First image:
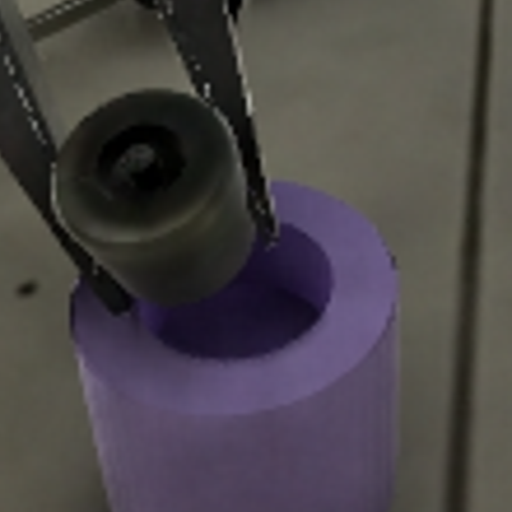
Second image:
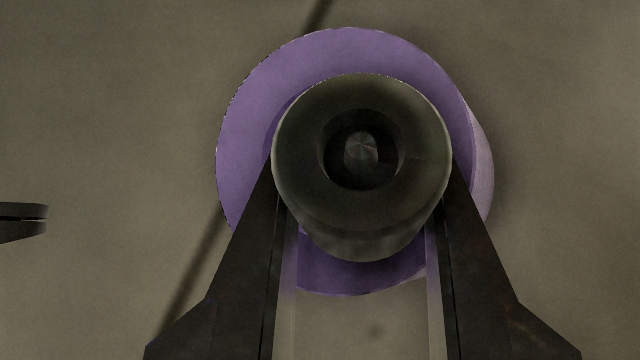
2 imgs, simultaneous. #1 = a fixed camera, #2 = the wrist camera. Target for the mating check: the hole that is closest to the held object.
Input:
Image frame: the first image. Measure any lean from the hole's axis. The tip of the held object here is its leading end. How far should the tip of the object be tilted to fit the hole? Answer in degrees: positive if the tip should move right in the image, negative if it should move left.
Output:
-11°
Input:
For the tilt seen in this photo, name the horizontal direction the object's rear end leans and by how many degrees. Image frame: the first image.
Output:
Left, 11°
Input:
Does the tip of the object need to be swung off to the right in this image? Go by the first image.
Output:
No.
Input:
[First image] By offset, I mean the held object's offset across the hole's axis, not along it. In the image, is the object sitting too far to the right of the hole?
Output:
No
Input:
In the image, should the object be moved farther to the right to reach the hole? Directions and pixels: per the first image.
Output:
Yes
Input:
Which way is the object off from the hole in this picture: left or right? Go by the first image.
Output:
left
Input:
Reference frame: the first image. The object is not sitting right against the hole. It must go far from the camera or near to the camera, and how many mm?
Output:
Near to the camera, by 5.2 mm.
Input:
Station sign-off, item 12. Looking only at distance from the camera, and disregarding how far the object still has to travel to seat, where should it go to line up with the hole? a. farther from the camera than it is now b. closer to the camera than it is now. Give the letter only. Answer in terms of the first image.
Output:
b
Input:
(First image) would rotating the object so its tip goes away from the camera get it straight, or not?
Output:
no
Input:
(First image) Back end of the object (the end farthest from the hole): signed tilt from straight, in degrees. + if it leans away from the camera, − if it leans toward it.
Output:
-18°
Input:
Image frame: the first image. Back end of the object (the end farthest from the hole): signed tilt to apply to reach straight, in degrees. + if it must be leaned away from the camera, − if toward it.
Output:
18°
